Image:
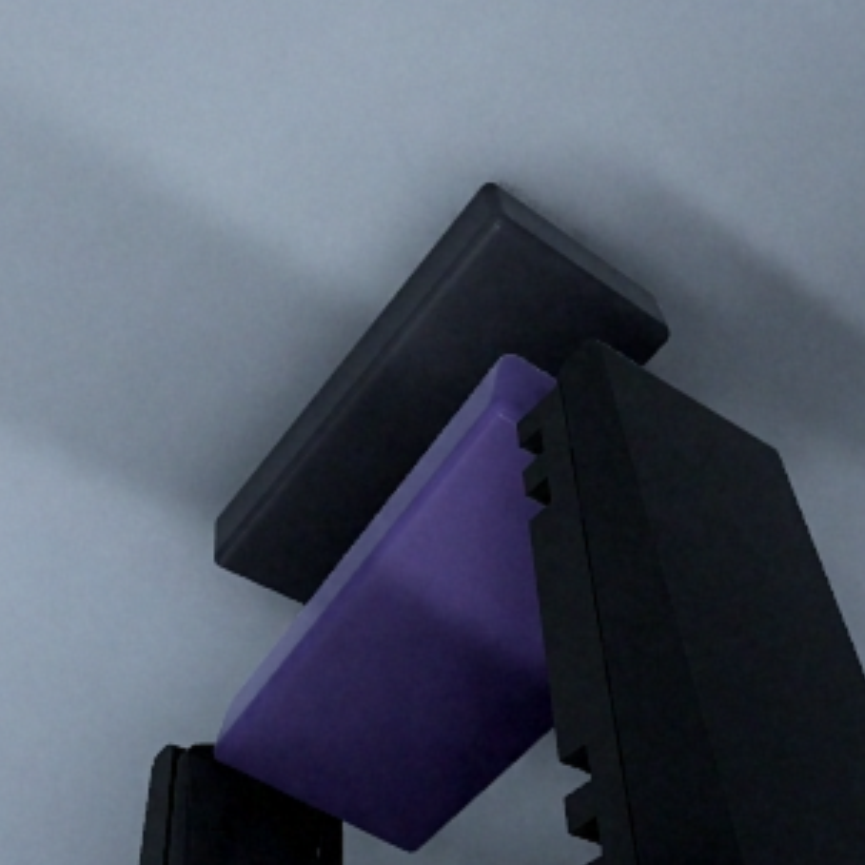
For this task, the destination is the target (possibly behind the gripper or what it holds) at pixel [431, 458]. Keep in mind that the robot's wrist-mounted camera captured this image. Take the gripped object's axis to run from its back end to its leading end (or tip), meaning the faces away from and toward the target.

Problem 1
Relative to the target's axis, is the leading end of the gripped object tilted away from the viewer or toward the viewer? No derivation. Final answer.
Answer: Away
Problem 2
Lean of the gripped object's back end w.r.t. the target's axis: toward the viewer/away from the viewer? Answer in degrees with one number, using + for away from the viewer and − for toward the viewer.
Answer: -3
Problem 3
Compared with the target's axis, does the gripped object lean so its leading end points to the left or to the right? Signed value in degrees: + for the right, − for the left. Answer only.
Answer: 14
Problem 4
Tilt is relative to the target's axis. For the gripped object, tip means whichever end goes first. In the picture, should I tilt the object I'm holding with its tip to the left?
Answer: Yes
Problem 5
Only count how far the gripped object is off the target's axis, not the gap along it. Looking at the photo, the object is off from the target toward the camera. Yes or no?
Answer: Yes
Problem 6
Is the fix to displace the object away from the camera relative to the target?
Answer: Yes
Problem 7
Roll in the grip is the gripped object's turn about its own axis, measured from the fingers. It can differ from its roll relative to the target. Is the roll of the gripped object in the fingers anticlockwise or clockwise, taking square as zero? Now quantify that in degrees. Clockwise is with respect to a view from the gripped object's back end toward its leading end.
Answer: Anticlockwise, 6 deg
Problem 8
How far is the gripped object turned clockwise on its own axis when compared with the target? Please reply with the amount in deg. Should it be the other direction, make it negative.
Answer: -6
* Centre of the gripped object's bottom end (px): x=459, y=607
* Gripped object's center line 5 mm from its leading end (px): x=450, y=653
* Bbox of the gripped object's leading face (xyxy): [228, 342, 746, 798]
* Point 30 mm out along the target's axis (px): x=471, y=711
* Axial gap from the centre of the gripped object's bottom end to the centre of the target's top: 2.1 cm
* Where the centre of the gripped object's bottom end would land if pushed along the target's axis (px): x=433, y=441
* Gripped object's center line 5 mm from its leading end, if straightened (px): x=467, y=654
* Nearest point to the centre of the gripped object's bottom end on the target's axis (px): x=458, y=624
